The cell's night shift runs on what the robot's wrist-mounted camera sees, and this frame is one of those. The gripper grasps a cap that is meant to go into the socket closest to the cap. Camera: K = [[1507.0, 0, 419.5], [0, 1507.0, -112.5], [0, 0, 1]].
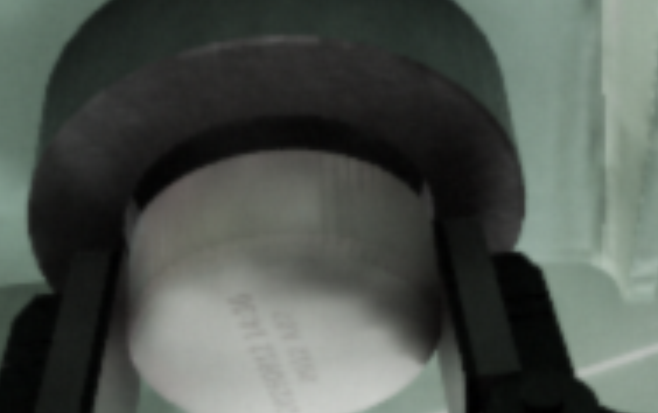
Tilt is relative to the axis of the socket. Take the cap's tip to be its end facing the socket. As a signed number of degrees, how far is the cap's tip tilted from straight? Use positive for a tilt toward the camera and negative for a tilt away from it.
+5°
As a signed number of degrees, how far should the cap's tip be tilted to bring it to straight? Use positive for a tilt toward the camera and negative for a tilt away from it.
-5°
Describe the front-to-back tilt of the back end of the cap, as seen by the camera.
Leaning away from the camera
